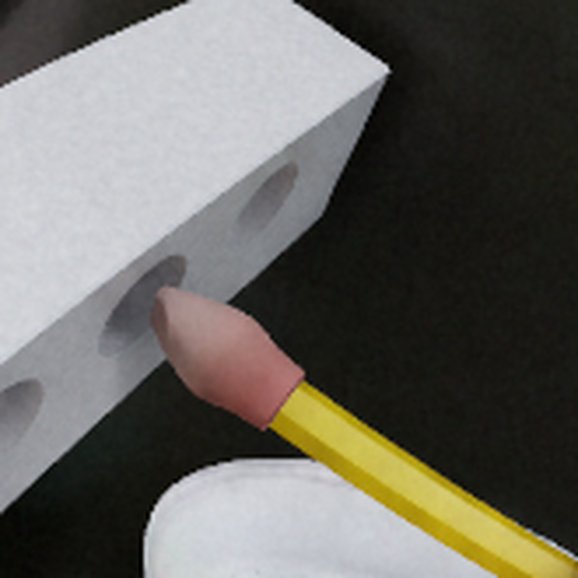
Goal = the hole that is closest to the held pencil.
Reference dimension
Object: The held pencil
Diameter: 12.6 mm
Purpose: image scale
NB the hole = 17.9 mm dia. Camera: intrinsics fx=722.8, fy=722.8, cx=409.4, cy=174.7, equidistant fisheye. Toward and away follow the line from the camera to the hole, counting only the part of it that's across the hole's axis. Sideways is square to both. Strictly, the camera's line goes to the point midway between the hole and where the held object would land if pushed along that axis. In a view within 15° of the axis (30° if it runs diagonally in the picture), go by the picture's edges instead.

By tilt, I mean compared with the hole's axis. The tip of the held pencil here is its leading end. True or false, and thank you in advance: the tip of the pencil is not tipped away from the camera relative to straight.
True
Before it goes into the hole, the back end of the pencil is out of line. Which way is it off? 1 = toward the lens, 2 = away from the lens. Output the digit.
2
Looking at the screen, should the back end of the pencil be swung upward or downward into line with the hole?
downward
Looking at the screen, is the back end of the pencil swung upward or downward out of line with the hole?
upward
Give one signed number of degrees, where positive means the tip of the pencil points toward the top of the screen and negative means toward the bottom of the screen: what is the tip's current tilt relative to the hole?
-2
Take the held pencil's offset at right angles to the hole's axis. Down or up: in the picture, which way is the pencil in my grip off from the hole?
up
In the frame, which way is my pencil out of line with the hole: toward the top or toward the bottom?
top
